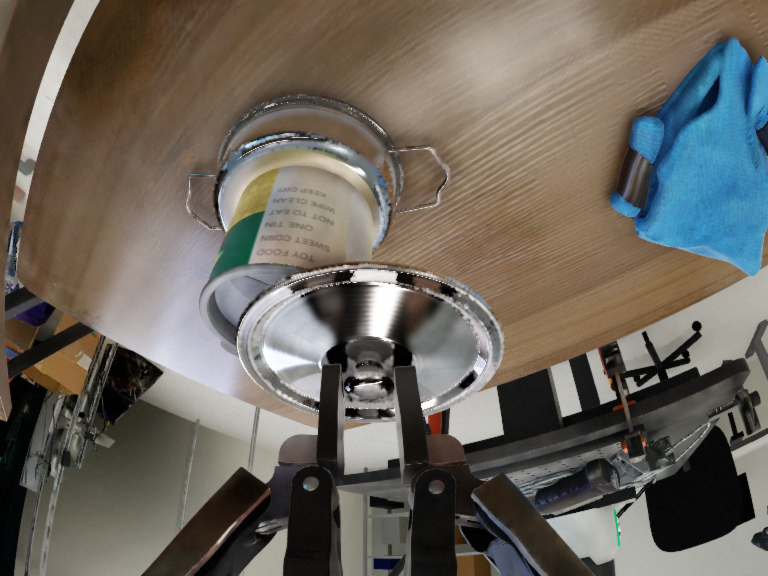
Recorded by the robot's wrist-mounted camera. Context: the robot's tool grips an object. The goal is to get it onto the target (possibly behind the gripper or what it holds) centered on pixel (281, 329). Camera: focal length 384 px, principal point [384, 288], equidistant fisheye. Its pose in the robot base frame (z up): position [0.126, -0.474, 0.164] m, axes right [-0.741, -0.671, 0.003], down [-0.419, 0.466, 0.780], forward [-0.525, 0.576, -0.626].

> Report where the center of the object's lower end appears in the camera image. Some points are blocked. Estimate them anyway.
[369, 358]

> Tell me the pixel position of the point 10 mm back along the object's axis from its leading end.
[369, 381]

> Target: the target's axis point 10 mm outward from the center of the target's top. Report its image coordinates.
[277, 352]

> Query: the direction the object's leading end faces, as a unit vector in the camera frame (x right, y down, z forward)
[0.00, -0.71, 0.71]

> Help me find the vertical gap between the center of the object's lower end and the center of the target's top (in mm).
8

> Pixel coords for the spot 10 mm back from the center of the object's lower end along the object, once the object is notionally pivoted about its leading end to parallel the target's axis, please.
[369, 382]

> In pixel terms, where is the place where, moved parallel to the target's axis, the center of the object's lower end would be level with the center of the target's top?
[370, 340]

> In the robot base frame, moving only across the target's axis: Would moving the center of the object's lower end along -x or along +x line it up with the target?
+x

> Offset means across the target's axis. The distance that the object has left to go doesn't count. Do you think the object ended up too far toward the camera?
No

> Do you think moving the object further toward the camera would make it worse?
No

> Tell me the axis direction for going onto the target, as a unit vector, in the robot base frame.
[0.00, 0.00, -1.00]

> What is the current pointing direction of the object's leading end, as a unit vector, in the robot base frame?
[-0.07, 0.08, -0.99]

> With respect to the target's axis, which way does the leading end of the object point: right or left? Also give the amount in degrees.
1° right

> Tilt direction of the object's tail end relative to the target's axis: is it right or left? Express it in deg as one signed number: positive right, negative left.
-1

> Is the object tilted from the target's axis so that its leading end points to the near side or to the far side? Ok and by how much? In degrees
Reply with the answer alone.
6° to the far side
